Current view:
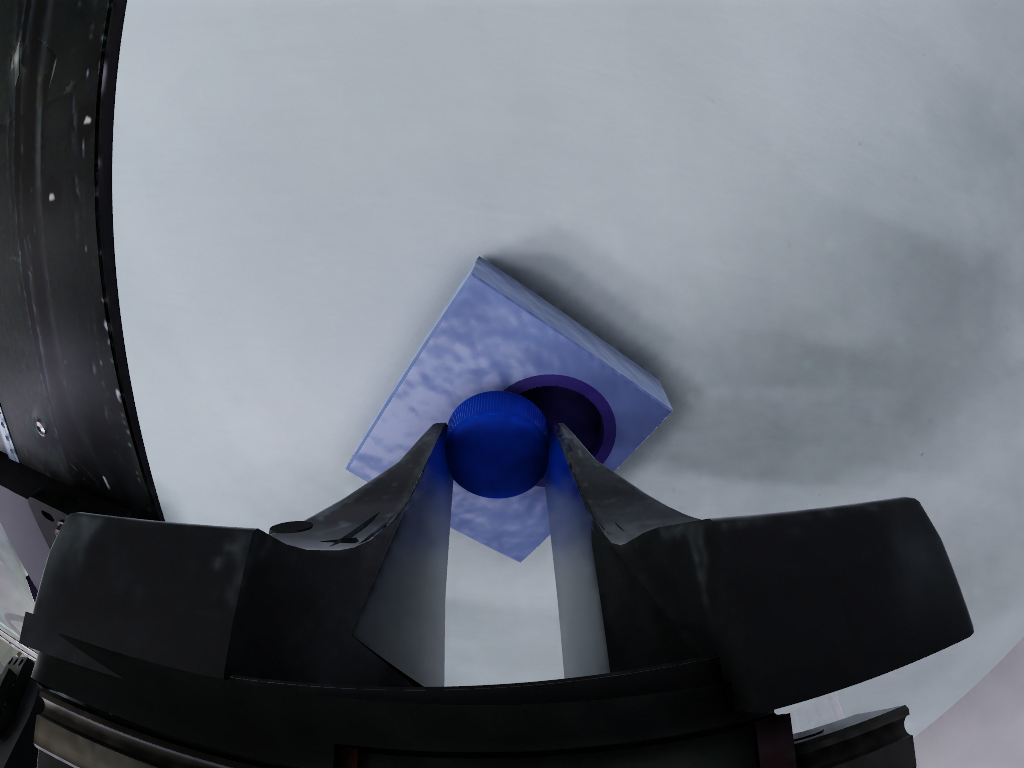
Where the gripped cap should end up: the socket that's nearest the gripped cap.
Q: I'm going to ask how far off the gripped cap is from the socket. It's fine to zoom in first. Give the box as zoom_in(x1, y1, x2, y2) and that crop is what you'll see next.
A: zoom_in(370, 250, 700, 580)
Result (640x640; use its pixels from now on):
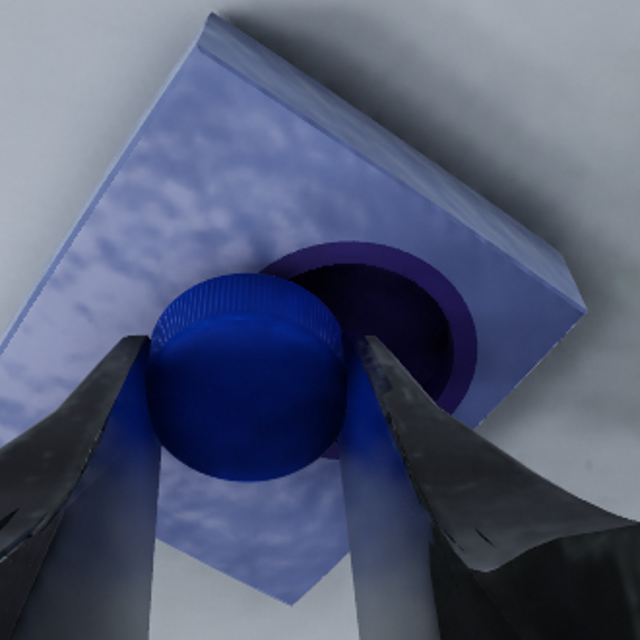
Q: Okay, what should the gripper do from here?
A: Swing the gripped cap's tail end 3° left, pivoting on its leading end. Move the gripped cap 16 mm right. Then guide it straight in.
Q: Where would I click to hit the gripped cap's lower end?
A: (247, 360)
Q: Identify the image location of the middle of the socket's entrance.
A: (348, 358)
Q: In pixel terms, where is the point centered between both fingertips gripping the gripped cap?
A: (245, 333)
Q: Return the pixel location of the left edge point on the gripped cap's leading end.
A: (148, 358)
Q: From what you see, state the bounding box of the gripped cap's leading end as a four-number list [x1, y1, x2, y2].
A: [148, 272, 346, 439]
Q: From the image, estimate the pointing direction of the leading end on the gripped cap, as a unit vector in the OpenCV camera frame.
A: [-0.01, -0.45, 0.89]
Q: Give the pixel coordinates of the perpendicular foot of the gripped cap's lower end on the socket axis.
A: (348, 366)
